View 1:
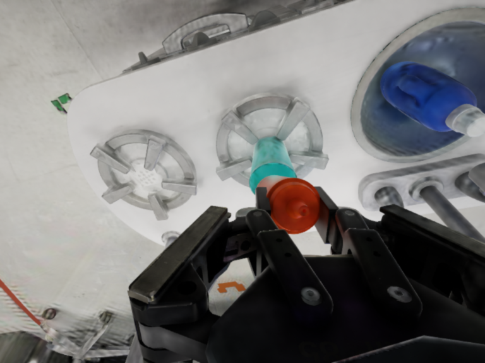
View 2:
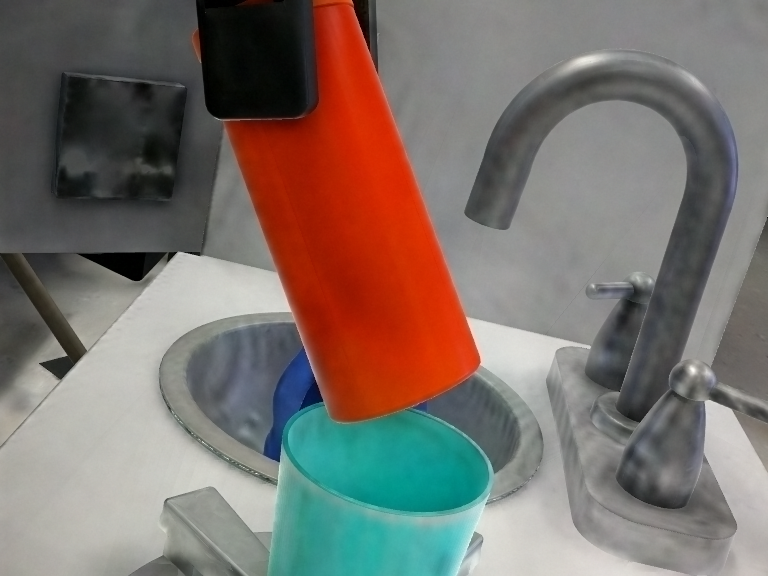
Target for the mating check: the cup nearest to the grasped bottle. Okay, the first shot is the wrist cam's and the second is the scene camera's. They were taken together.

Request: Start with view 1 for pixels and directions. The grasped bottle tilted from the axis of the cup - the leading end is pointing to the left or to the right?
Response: Left
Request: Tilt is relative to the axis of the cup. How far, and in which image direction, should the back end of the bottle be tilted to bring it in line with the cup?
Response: 7.4° to the left
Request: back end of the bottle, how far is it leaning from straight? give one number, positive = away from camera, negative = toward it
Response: -35.9°
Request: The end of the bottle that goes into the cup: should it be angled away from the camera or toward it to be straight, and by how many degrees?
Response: Toward the camera, 35.9°
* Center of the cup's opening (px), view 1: (273, 183)
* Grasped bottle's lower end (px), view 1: (273, 193)
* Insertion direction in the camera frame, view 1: [0.04, -0.61, 0.79]
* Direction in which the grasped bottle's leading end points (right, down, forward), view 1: [-0.01, -0.02, 1.00]
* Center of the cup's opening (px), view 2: (389, 451)
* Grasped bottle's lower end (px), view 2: (406, 391)
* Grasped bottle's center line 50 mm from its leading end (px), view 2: (324, 179)
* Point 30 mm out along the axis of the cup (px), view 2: (419, 332)
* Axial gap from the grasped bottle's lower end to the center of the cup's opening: 15.7 mm
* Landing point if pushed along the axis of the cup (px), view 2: (391, 452)
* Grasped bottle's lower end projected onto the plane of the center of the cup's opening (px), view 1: (272, 183)
